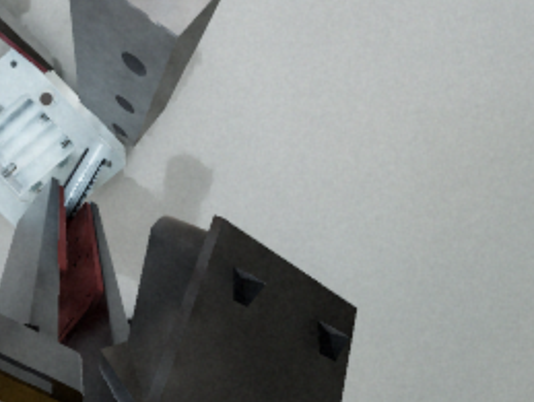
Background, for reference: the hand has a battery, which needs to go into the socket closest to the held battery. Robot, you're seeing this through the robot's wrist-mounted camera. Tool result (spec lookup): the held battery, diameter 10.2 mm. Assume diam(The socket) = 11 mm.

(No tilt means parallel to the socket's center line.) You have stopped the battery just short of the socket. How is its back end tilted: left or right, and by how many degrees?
Right, 10°
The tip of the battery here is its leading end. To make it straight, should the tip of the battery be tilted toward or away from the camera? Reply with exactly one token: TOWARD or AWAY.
AWAY
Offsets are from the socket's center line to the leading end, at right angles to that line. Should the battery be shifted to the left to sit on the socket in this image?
Yes
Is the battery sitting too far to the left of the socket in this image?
No
